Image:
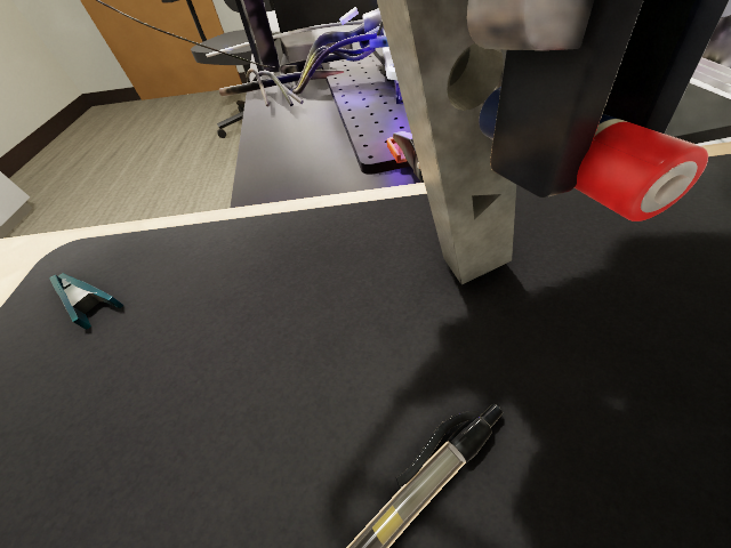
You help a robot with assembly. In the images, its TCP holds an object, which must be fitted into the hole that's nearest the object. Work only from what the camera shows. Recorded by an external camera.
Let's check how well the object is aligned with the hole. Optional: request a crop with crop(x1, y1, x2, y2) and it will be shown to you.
crop(330, 0, 630, 300)
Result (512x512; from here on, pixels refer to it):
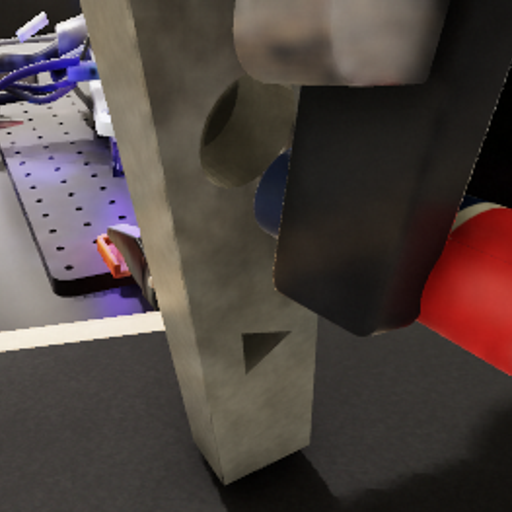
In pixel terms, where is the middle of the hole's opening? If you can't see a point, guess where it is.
[247, 132]
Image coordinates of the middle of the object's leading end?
[288, 189]
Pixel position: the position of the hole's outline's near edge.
[211, 109]
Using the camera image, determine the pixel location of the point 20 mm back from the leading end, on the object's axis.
[371, 227]
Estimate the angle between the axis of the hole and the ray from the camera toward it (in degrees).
37.9°
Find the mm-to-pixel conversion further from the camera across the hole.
4.4
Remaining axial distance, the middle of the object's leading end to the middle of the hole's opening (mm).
13 mm
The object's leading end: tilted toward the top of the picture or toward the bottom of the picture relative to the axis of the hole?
Down
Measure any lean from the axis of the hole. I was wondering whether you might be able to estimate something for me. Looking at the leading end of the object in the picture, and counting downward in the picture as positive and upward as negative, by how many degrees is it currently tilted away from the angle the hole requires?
+5.1°
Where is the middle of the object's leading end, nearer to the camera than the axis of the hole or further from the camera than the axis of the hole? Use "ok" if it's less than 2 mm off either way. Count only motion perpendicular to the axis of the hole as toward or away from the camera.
Further
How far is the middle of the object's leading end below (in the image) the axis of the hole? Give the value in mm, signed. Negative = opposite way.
+4
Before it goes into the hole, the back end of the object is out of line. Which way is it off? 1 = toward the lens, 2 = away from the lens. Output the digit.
1
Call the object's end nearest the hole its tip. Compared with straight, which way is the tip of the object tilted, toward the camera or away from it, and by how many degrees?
Away from the camera, 3.6°
